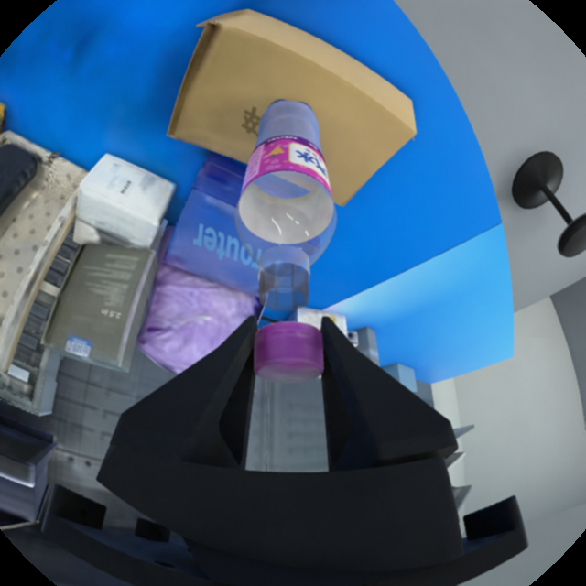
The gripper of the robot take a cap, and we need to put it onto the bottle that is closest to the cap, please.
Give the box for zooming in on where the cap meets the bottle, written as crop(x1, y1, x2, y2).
crop(220, 260, 350, 390)
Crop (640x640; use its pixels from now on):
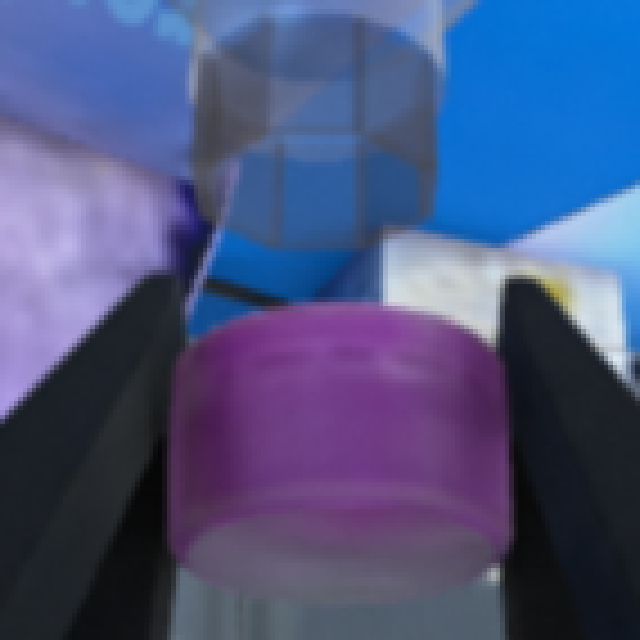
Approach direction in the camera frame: [0.00, -0.85, 0.53]
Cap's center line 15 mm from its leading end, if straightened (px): (337, 543)
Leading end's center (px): (338, 383)
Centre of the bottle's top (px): (314, 194)
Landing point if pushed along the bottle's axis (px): (339, 202)

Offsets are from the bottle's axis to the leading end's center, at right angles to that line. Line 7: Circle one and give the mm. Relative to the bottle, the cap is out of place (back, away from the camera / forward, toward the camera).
Back, away from the camera, 2 mm

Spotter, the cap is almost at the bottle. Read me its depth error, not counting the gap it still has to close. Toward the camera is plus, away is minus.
-2 mm

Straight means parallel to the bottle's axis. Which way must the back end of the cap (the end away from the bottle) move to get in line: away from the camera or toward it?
Away from the camera

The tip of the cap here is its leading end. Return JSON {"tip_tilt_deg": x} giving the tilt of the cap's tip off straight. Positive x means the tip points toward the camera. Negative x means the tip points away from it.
{"tip_tilt_deg": -4.3}

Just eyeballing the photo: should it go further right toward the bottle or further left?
It should go further left.

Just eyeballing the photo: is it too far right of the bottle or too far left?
It's too far right.
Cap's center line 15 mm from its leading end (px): (340, 539)
